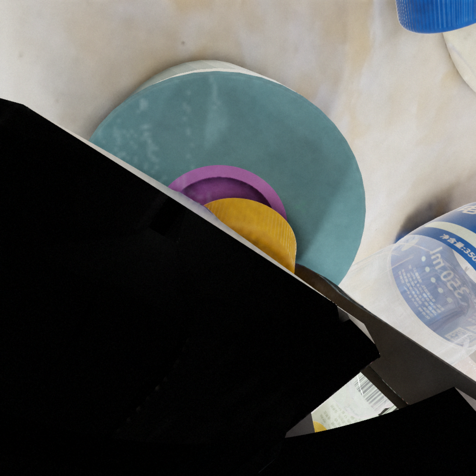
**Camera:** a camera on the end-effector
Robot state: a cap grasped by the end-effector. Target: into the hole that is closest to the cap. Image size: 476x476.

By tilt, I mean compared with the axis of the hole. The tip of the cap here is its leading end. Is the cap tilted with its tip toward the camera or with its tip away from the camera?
It's tilted 12.7° with its tip toward the camera.

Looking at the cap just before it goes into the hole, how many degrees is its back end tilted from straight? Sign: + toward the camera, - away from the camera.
-12.7°

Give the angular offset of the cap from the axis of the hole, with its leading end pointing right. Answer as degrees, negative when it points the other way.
9.6

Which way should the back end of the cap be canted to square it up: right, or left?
It should be canted right.

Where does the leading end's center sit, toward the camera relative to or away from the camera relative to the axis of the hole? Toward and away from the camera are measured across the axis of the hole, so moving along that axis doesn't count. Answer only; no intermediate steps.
Away

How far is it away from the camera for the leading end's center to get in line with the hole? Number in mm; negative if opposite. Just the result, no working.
-1.6
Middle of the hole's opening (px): (220, 231)
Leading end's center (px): (239, 245)
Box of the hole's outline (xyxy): [163, 176, 275, 278]
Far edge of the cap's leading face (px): (240, 284)
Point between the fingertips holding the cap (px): (232, 255)
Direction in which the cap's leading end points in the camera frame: [0.14, -0.63, 0.76]
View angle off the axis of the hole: 26.0 degrees
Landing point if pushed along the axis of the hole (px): (238, 236)
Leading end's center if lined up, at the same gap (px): (219, 239)
